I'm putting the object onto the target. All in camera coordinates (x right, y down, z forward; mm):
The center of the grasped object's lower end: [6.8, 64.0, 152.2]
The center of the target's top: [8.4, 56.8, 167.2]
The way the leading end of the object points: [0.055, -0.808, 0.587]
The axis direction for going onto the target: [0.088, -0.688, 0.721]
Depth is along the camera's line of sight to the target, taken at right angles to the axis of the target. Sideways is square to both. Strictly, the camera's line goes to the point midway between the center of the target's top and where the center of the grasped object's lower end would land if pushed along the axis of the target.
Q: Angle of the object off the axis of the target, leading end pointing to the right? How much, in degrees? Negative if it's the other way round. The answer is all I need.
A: -2
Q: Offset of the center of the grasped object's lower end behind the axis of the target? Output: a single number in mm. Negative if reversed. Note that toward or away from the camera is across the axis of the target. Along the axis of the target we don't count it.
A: -5.2
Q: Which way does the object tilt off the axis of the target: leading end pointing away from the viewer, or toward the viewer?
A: toward
